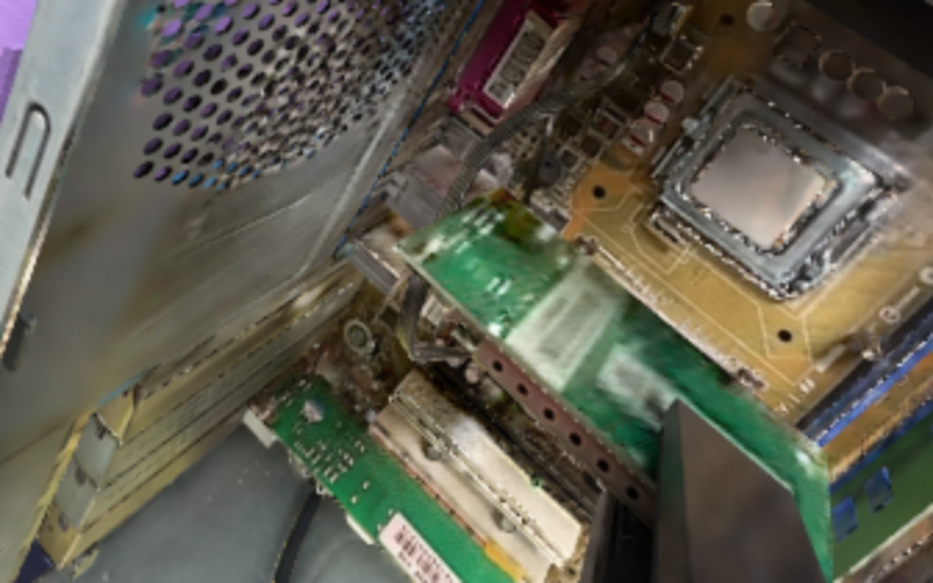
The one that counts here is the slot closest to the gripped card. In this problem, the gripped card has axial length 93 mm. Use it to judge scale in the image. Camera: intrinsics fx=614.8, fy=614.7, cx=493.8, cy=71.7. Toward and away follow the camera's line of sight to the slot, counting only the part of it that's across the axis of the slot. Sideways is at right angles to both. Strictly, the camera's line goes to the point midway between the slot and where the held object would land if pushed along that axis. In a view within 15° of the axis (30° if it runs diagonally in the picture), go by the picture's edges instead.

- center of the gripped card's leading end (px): (446,223)
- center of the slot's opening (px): (264,81)
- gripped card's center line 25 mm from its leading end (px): (528,296)
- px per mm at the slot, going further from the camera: 2.0
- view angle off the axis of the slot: 60 degrees
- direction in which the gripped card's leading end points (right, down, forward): [-0.76, -0.56, 0.33]
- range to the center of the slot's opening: 17.3 cm
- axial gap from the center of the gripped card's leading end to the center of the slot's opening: 62 mm
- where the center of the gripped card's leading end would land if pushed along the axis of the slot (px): (268,71)
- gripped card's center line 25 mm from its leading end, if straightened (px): (530,295)
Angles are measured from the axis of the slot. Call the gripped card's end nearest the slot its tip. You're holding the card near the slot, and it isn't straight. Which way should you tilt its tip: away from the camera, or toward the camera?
toward
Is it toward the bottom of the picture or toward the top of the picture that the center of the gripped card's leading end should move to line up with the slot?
down
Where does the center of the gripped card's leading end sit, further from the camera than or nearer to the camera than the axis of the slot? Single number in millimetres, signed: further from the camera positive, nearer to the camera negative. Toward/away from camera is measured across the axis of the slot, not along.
-2
